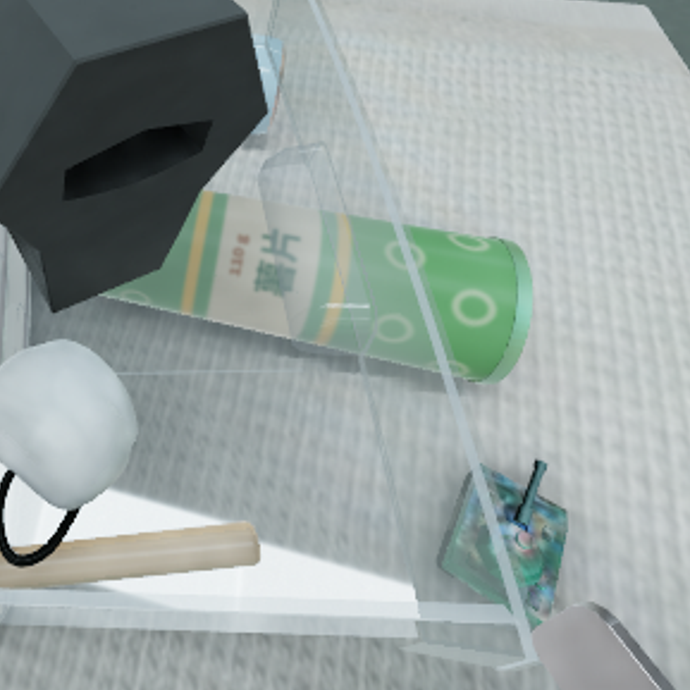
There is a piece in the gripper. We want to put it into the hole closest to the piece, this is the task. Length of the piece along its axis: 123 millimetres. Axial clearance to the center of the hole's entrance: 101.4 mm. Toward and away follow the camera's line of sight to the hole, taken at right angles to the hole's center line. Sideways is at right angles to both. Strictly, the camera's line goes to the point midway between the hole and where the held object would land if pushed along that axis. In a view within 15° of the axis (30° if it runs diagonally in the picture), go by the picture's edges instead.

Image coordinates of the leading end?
[557, 615]
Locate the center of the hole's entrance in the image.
[139, 158]
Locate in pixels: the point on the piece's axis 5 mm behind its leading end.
[592, 661]
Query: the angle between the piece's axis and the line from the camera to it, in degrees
85 degrees
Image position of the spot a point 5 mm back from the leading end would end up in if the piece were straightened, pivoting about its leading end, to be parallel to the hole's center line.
[593, 658]
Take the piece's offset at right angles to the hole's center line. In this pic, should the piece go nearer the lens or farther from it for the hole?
Farther
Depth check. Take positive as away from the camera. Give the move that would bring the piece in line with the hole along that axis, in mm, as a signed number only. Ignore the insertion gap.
+8.7
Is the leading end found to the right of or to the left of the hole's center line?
right
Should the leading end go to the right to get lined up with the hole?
no
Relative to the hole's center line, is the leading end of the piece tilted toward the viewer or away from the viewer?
away
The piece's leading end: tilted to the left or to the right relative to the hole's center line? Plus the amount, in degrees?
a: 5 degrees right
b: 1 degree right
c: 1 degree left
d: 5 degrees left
a
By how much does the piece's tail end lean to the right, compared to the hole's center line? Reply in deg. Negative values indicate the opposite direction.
-5
